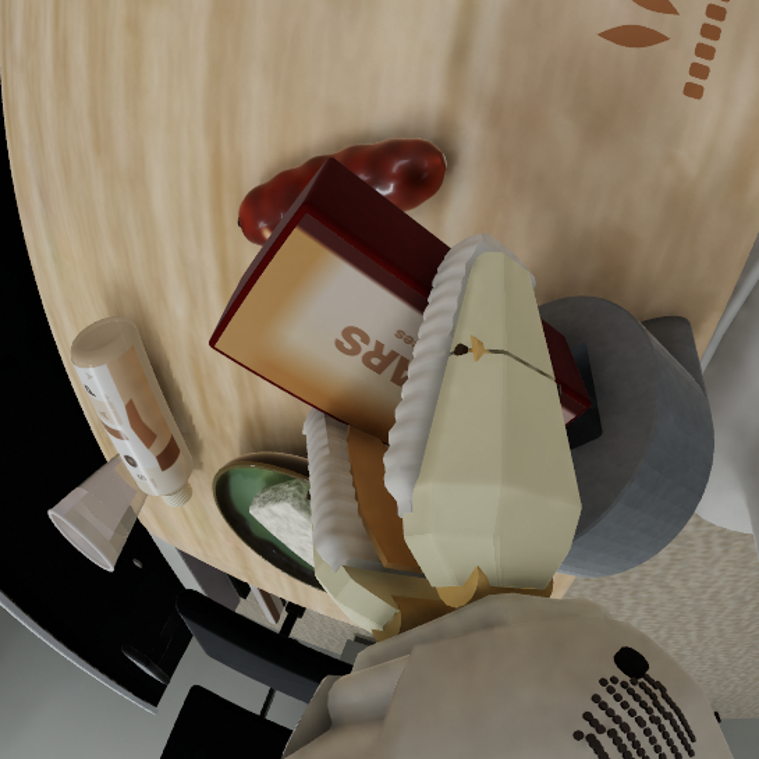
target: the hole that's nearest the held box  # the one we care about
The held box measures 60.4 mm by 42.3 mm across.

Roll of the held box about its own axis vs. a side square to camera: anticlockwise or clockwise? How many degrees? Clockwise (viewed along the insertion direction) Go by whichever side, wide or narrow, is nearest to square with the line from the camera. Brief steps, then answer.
Across its leading end, its midline runs from (474, 453) to (579, 368)
Square to the camera, that would run from (485, 476) to (561, 350)
So it's rolled about 31° clockwise
=> clockwise, 31 deg
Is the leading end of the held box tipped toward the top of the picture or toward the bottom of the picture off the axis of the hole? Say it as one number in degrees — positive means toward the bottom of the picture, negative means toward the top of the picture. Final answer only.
0
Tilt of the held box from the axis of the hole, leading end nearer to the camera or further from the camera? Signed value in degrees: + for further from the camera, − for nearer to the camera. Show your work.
Leading end at (524, 413)
50 mm back along its center line: (428, 354)
If it were straight, that would be at (433, 358)
The difference has a component of 6.1 px further from the camera
At about 1.41 px/mm, that's 6.1 / 1.41 = 4.3 mm
Its tail end leans asin(4.3 / 50) = 5° that way, so its leading end points nearer to the camera
=> -5
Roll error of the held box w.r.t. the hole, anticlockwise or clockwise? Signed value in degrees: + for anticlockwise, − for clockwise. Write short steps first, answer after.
Across its leading end, its midline runs from (474, 453) to (579, 368)
Matched to the hole, that would run from (474, 441) to (582, 380)
So it's rolled about 12° anticlockwise
=> +12
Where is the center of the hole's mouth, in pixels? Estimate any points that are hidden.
(530, 417)
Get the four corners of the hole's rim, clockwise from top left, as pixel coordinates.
(474, 402), (585, 340), (603, 435), (475, 489)
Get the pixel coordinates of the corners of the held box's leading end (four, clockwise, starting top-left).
(469, 418), (566, 336), (594, 406), (480, 492)
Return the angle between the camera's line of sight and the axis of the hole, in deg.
47 deg
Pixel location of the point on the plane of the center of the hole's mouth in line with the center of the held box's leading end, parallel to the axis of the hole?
(529, 416)
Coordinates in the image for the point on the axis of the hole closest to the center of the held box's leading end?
(524, 414)
